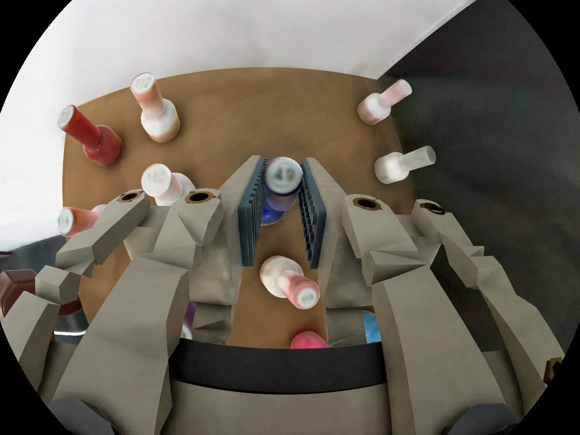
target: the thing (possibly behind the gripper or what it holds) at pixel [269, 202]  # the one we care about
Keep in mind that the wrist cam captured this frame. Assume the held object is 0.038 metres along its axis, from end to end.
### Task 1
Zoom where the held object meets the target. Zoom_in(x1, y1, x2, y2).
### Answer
zoom_in(240, 150, 350, 260)
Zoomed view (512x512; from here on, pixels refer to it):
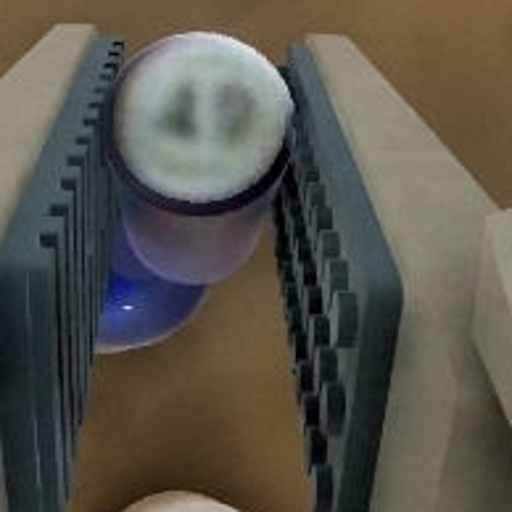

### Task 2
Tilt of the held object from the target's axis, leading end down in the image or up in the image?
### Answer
down

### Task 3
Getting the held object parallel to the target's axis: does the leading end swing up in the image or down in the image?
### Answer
up

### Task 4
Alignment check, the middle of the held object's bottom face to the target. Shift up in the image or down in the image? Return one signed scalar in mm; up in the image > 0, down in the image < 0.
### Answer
-0.3

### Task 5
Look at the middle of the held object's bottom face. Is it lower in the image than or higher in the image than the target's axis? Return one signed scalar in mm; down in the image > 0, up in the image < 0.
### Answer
-0.3

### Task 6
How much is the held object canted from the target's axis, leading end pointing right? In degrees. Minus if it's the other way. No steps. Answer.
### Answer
14

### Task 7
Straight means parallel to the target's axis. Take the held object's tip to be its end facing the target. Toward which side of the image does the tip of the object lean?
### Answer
Right
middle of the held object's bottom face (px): (193, 218)
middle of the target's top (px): (136, 246)
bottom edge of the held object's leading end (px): (192, 286)
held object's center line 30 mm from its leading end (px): (197, 145)
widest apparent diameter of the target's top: 124 px
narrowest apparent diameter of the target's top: 119 px
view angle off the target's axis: 14°
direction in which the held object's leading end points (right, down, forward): [-0.05, 0.13, 0.99]

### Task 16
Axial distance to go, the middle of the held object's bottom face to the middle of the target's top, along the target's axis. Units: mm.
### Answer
Unclear when looking along the axis: probably 15 to 31 mm. A look from the side would settle it.
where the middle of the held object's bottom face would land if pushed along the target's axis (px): (148, 244)
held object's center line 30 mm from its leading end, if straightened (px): (277, 169)
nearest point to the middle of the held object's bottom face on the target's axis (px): (179, 220)
